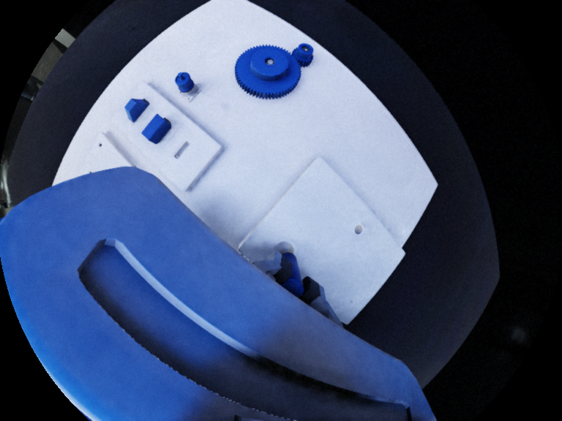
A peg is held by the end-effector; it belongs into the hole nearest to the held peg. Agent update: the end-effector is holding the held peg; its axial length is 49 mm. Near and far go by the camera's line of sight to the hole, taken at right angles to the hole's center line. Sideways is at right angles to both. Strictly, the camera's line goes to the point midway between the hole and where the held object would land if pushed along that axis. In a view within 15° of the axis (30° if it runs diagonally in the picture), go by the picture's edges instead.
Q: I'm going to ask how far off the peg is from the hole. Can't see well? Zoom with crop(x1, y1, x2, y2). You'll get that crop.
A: crop(240, 210, 340, 310)
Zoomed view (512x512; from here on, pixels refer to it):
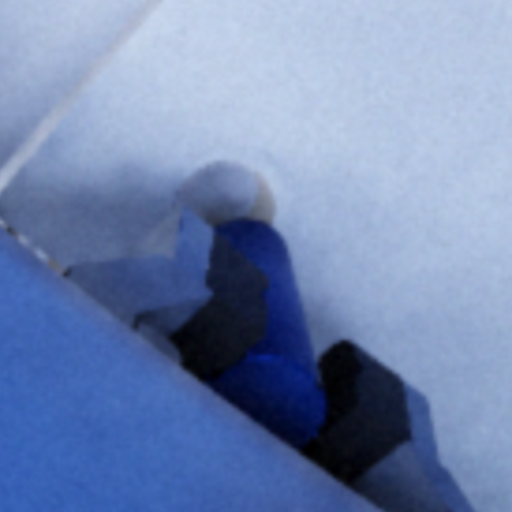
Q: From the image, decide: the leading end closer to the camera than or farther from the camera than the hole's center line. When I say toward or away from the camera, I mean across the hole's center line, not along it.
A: Farther
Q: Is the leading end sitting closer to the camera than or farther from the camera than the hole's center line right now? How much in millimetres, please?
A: 8 mm farther
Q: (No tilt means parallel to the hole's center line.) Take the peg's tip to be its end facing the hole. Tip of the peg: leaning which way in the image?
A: Right
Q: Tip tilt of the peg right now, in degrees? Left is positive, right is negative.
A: -9°
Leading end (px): [242, 261]
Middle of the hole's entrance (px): [224, 211]
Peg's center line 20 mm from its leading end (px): [249, 311]
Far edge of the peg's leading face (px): [264, 298]
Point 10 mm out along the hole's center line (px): [236, 231]
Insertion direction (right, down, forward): [-0.17, -0.10, 0.98]
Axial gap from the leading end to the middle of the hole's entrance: 3 mm
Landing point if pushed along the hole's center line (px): [239, 255]
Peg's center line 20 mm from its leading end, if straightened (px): [270, 307]
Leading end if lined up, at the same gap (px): [227, 216]
